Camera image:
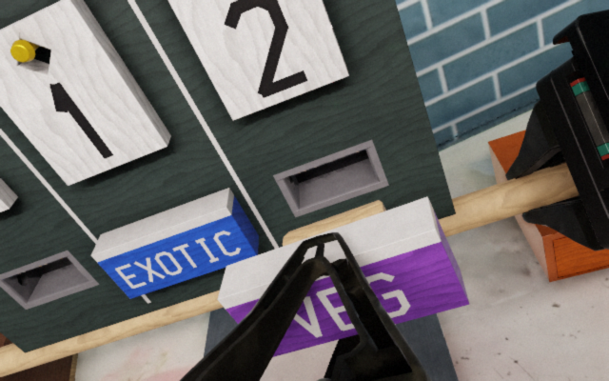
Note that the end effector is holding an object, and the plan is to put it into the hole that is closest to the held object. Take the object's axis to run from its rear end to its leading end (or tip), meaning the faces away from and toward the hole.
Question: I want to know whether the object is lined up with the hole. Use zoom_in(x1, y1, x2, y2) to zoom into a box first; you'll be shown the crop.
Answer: zoom_in(140, 90, 430, 380)
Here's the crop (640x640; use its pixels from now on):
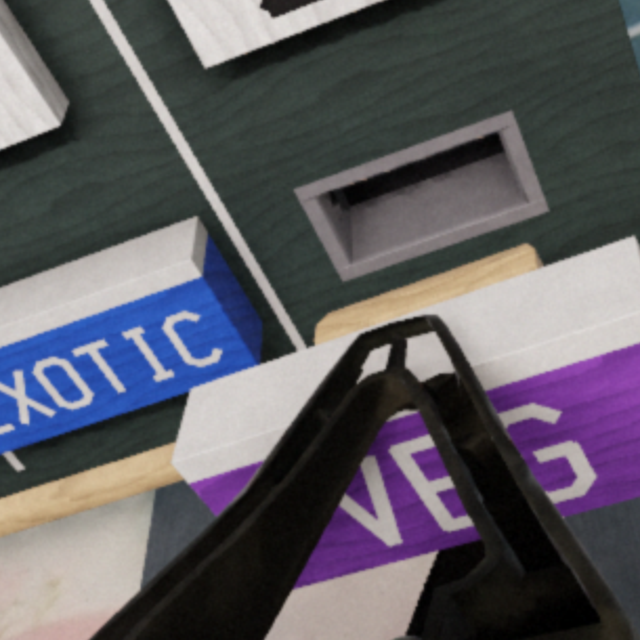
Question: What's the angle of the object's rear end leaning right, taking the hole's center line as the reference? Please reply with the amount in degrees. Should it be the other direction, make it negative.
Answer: -6
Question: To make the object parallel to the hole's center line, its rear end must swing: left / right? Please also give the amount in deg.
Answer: 6° right
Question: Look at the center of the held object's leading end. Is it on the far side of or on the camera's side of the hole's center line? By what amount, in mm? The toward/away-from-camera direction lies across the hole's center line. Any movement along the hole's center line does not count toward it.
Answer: 13.6 mm to the camera's side
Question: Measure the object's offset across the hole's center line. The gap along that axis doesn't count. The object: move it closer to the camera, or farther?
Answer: Farther
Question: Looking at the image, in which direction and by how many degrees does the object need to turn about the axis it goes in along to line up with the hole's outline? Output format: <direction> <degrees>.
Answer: clockwise 5
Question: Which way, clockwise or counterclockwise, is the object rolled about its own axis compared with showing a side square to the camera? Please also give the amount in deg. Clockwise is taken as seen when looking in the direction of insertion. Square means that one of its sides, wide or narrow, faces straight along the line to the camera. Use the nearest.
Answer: 24° counterclockwise
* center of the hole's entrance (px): [422, 200]
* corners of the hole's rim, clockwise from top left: [316, 196], [498, 131], [526, 204], [351, 264]
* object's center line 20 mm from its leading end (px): [443, 391]
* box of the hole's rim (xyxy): [316, 131, 526, 264]
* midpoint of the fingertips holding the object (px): [447, 420]
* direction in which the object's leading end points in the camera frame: [0.06, -0.58, 0.81]
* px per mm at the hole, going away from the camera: 3.7
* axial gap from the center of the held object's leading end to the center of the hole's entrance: 53.8 mm
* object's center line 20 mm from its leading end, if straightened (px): [456, 391]
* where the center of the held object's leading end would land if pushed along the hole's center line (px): [418, 148]
